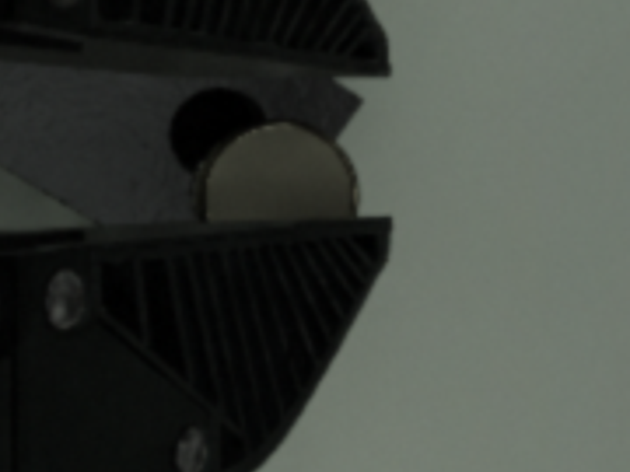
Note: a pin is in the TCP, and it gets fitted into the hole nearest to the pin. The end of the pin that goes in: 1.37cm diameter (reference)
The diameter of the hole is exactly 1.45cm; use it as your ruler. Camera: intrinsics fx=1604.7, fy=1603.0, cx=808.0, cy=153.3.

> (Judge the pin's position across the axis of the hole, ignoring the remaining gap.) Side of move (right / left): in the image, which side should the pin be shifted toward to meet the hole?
Left

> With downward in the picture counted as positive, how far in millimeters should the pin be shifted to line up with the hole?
-8.7 mm

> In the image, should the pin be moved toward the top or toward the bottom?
Top

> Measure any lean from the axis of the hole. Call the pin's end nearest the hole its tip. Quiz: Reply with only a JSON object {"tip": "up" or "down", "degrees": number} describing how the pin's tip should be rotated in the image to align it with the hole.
{"tip": "up", "degrees": 3}
